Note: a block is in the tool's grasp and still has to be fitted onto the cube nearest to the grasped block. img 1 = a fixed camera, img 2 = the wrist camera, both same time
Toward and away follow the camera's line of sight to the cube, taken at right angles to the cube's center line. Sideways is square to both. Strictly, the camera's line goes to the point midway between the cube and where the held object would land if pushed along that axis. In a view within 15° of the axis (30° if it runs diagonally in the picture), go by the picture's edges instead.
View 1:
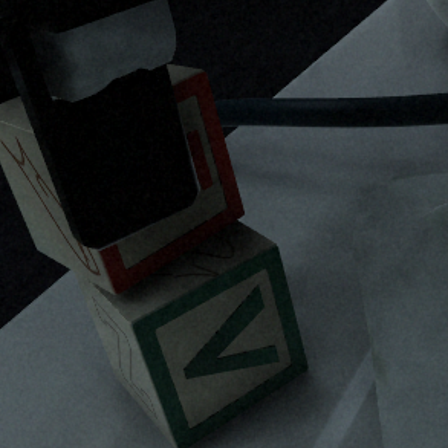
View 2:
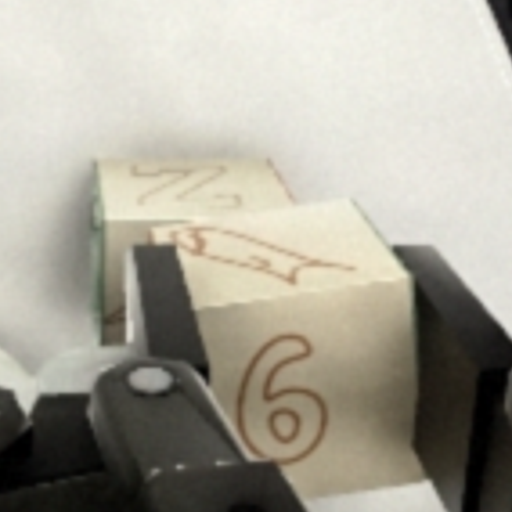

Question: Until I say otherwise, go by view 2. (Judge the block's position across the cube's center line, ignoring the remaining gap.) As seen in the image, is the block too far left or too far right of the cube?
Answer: Too far right

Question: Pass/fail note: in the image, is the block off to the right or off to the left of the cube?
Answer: Off to the right

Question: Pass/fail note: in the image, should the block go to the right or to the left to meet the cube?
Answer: To the left

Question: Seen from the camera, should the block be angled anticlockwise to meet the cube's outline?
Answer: No

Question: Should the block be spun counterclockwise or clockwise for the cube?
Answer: Clockwise
